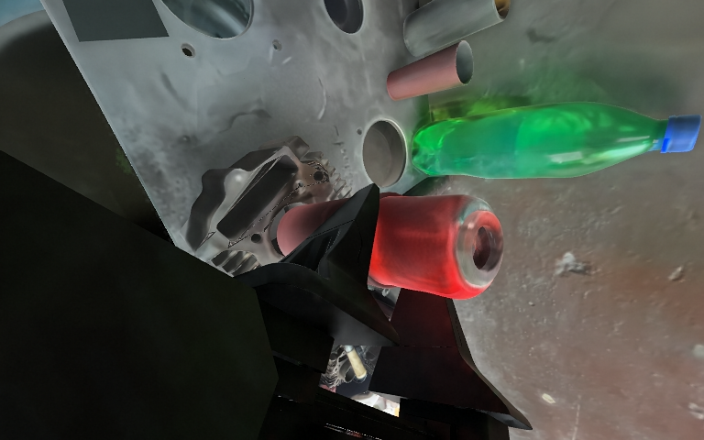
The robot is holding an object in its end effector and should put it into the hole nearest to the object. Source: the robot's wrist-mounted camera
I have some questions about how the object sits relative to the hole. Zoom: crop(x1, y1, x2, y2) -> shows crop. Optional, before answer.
crop(200, 80, 560, 440)
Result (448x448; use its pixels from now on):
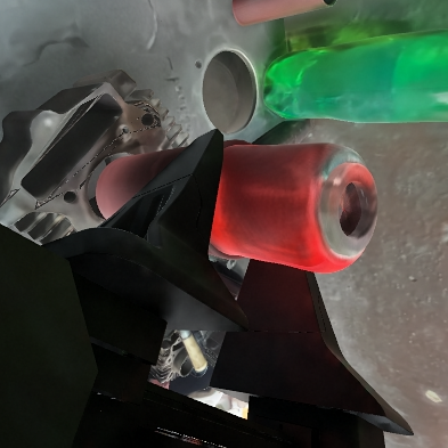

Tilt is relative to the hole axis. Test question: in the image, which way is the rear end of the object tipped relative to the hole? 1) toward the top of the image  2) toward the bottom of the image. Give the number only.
1

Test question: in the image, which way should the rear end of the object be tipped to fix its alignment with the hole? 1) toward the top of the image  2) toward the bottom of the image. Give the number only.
2
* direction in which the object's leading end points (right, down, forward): [-0.59, 0.02, 0.80]
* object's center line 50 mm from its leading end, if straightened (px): [180, 209]
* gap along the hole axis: 9.3 mm
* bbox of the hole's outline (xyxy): [89, 153, 152, 224]

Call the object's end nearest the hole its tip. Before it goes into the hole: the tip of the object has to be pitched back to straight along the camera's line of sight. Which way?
Toward the lens

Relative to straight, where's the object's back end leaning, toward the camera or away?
It's leaning toward the camera.
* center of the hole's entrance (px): [123, 189]
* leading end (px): [131, 192]
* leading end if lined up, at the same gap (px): [130, 191]
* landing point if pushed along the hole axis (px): [123, 189]
